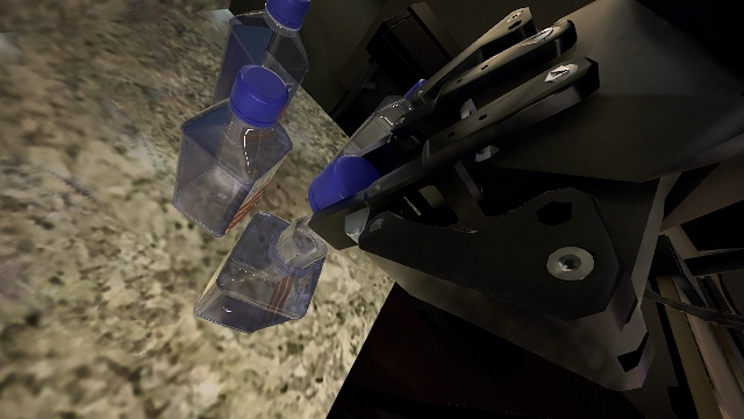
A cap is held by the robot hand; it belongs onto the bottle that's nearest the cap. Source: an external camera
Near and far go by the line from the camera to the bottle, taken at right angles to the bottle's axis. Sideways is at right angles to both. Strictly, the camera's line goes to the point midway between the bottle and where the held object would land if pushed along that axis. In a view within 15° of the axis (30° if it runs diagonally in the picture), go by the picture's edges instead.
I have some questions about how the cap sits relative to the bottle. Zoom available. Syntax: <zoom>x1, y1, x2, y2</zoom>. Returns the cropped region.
<zoom>260, 160, 400, 300</zoom>
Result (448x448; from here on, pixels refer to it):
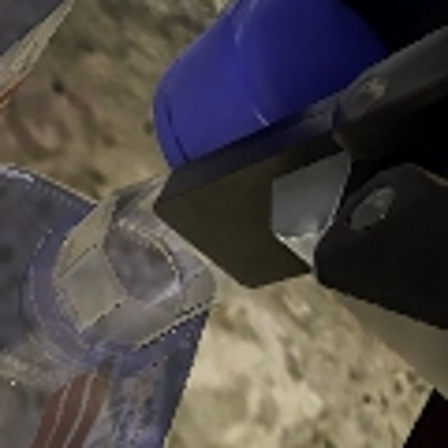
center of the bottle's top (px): [170, 246]
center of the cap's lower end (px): [245, 132]
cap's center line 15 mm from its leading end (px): [298, 91]
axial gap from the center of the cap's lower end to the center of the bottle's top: 19.4 mm
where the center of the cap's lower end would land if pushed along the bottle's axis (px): [191, 179]
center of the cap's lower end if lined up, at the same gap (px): [225, 204]
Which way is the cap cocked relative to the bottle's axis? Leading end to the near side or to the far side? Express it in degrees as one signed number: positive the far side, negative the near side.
-1
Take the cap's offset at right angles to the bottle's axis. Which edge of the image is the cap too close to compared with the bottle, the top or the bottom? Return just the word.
top
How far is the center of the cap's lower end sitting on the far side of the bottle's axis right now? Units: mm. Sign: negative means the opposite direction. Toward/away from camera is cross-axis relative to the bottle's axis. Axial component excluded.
+12.0
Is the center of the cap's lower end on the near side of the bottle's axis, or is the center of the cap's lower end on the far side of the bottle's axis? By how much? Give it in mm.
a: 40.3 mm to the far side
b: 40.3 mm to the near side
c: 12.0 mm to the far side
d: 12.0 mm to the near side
c
